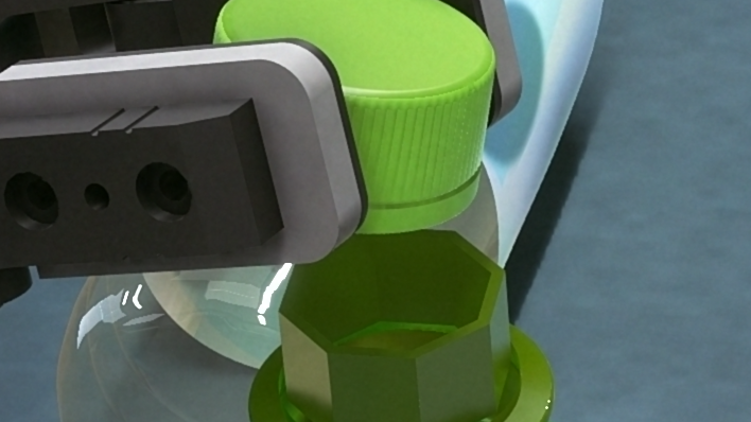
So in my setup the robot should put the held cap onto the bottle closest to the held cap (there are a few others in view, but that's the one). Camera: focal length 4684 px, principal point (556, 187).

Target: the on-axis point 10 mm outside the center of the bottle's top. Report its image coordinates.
(384, 215)
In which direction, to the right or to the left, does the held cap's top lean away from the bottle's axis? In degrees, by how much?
Right, 13 degrees
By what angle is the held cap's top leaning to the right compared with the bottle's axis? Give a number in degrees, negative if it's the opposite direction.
+13
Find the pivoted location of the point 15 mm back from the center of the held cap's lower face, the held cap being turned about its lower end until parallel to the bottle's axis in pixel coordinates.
(325, 47)
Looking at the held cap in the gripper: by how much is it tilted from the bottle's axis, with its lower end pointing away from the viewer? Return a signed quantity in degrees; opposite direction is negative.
-7
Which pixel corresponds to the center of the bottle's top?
(391, 290)
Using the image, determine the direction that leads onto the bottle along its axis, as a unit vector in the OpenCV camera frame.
[0.05, 0.81, 0.58]
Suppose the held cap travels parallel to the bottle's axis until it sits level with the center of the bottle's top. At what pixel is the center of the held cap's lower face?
(348, 291)
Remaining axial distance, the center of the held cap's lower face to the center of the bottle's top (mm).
17 mm
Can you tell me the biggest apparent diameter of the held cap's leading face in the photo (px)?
286 px
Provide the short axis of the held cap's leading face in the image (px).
129 px
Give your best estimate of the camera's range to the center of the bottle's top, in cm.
50.5 cm
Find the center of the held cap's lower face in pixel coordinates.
(336, 165)
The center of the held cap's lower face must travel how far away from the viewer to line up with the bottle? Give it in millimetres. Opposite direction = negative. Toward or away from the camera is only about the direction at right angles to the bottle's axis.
-1
